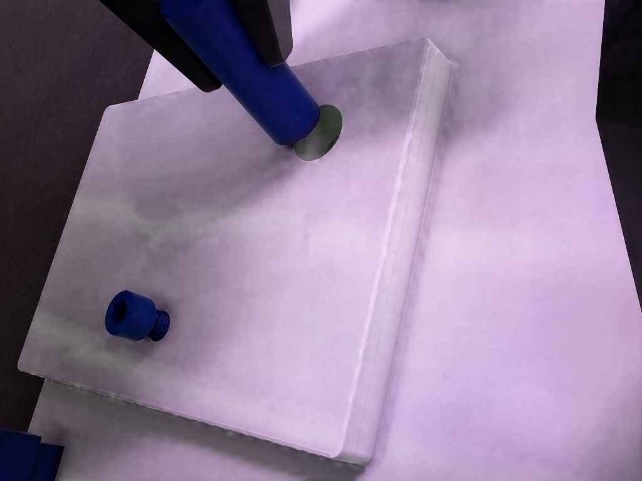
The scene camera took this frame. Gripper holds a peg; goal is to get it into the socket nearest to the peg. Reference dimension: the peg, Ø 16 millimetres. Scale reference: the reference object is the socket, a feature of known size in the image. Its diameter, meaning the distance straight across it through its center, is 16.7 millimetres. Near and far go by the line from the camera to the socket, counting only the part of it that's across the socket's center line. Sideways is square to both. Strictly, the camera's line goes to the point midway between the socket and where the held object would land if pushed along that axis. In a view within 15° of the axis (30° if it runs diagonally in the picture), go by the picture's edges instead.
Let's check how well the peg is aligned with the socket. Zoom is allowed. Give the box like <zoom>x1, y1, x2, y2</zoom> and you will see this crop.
<zoom>90, 0, 400, 310</zoom>
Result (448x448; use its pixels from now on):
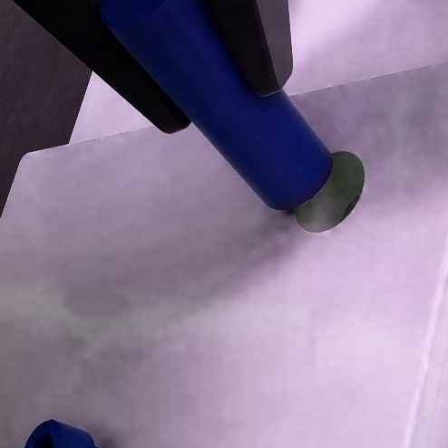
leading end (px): [297, 177]
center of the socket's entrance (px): [327, 191]
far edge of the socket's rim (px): [304, 175]
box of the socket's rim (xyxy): [293, 152, 363, 232]
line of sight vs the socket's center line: 50 degrees
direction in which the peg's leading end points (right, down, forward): [0.47, 0.48, 0.74]
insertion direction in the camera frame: [0.61, 0.34, 0.71]
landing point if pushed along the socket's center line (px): [305, 183]
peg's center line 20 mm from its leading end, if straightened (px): [225, 125]
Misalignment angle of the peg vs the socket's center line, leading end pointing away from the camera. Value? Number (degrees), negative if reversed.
+1
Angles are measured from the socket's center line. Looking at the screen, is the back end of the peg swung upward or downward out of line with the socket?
upward
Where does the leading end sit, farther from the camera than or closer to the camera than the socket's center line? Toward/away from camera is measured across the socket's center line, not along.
farther
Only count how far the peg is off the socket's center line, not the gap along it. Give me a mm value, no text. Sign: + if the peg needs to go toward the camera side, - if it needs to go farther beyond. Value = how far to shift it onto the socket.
6.7
